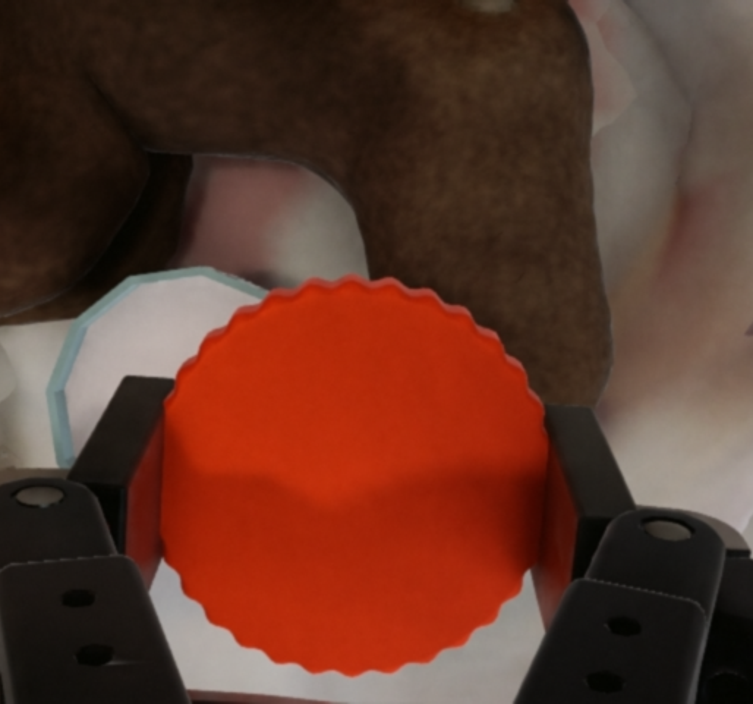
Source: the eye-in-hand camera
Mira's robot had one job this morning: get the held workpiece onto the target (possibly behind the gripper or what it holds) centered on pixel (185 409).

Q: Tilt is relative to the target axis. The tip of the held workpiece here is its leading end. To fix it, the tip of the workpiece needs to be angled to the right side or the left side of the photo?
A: It needs to be angled to the right side.
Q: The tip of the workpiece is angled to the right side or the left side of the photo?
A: It is angled to the left side.
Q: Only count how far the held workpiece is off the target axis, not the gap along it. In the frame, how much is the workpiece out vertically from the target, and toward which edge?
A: 4.0 mm, toward the bottom edge
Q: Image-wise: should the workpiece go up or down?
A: Up
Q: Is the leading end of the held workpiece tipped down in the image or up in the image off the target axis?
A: up
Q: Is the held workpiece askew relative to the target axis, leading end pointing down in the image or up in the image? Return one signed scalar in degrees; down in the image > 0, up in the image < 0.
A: -8
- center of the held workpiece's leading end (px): x=352, y=469
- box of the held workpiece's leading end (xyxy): [155, 274, 548, 654]
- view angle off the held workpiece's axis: 16°
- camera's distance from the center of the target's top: 21.7 cm
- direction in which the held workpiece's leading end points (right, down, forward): [-0.01, -0.19, 0.98]
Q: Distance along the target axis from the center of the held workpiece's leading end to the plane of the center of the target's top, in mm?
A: Can't tell exactly from nearly end-on: about 21 to 44 mm. A side view would settle it.
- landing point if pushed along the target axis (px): x=372, y=435
